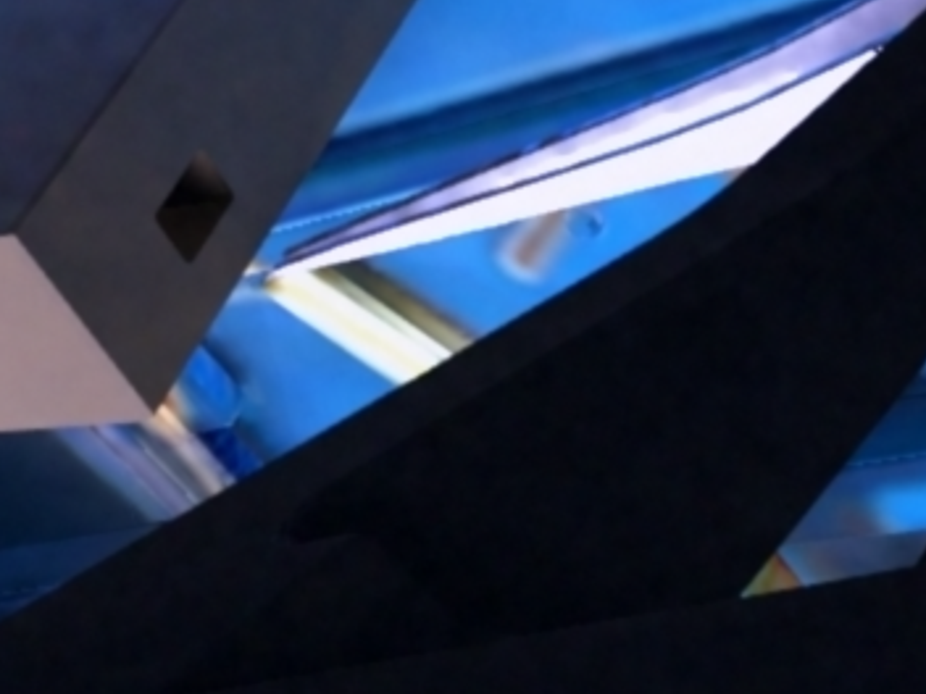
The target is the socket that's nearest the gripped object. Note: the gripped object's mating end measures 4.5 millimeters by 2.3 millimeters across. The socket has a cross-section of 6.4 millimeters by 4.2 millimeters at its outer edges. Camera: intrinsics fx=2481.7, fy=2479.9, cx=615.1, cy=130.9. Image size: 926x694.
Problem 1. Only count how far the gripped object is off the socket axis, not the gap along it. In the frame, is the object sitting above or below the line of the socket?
Below
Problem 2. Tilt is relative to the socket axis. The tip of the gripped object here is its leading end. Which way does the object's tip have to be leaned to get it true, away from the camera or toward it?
Toward
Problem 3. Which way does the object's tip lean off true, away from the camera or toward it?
Away
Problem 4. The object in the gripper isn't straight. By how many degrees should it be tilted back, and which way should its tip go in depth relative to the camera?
3°, tip toward the camera
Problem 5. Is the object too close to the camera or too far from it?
Too far
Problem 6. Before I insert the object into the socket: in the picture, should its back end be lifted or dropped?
Dropped
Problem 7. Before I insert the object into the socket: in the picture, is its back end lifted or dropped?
Lifted
